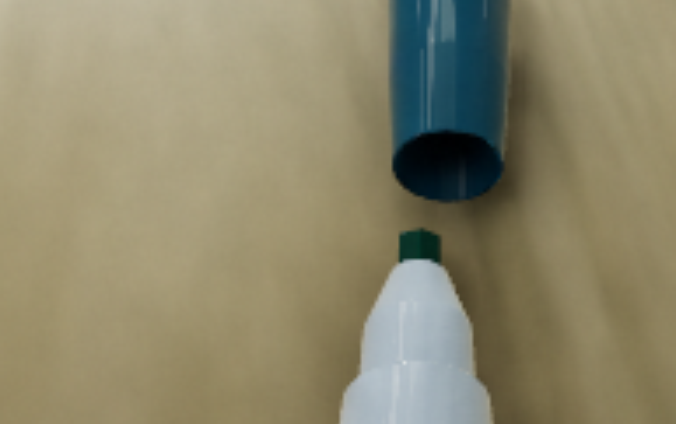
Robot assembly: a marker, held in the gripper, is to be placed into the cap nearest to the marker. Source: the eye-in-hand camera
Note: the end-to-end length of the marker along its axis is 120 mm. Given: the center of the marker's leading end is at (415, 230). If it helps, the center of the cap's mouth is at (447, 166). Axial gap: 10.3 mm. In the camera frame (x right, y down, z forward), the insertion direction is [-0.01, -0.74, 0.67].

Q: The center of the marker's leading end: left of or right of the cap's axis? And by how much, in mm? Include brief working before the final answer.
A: Leading end at (415, 230), cap at (447, 166)
Gap along the axis ≈ 10.3 mm
Pushed straight in, it lands at (417, 164)
Its miss has a component of 30.5 px left
Scale that way ≈ 8.11 px/mm
Offset = 30.5 / 8.11 = 3.8 mm
Answer: 3.8 mm left

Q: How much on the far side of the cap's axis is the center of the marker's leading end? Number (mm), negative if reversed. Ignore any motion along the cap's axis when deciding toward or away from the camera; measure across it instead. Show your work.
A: Leading end at (415, 230), cap at (447, 166)
Gap along the axis ≈ 10.3 mm
Pushed straight in, it lands at (417, 164)
Its miss has a component of 1.5 px towards the camera
Scale that way ≈ 5.35 px/mm
Offset = 1.5 / 5.35 = 0.3 mm
Answer: -0.3

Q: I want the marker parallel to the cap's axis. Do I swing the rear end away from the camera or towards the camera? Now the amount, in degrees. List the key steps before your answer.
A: If it were straight, the marker would be seen about 51° from end-on
It's seen about 50° from end-on
Its rear end leans 51 - 50 = 1° towards the camera, so its leading end points away from the camera
Answer: 1 degree away

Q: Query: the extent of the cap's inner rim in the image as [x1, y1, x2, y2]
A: [395, 131, 500, 200]

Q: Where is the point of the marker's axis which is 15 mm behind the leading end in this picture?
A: (413, 333)

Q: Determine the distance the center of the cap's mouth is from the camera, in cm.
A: 17.1 cm

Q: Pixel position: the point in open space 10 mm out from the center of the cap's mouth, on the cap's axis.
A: (447, 230)

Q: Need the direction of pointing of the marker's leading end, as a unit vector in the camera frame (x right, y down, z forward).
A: [-0.02, -0.72, 0.69]

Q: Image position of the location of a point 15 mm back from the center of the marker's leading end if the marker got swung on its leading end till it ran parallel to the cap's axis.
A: (412, 336)
